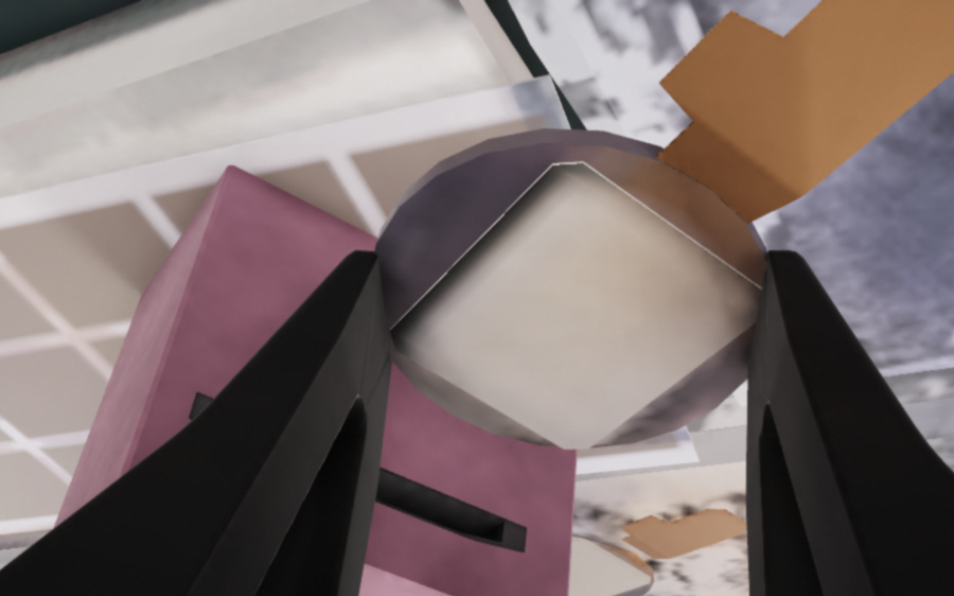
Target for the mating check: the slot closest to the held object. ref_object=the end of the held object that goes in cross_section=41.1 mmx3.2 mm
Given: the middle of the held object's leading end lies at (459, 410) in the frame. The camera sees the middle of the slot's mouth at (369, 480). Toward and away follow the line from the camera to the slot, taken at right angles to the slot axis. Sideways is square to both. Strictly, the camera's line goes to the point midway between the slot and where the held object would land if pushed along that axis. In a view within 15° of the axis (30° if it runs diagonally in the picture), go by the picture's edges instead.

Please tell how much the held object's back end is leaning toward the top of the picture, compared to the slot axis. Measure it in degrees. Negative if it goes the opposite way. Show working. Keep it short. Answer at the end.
Leading end at (459, 410)
50 mm back along its center line: (767, 123)
If it were straight, that would be at (771, 157)
The difference has a component of 29.2 px toward the top of the picture
At about 11.68 px/mm, that's 29.2 / 11.68 = 2.5 mm
Its back end leans asin(2.5 / 50) = 3° that way, so its leading end points toward the bottom of the picture
=> 3

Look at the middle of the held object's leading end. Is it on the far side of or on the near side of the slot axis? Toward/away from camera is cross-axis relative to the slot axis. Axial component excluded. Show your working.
Leading end at (459, 410), slot at (369, 480)
Gap along the axis ≈ 24.3 mm
Pushed straight in, it lands at (360, 490)
Its miss has a component of 13.5 px to the near side
Scale that way ≈ 6.24 px/mm
Offset = 13.5 / 6.24 = 2.2 mm
=> Near side

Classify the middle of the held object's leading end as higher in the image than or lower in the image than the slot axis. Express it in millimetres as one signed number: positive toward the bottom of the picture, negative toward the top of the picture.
0.3

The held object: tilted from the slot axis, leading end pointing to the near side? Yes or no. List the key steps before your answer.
If it were straight, the held object would be seen about 43° from end-on
It's seen about 47° from end-on
Its back end leans 47 - 43 = 4° to the far side, so its leading end points to the near side
=> Yes

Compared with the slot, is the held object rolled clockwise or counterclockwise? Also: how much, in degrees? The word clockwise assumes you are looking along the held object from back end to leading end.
Clockwise, 5°

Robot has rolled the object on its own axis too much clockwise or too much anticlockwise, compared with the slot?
clockwise
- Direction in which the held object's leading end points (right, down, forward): [-0.56, 0.54, 0.63]
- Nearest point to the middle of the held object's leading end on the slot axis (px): (468, 400)
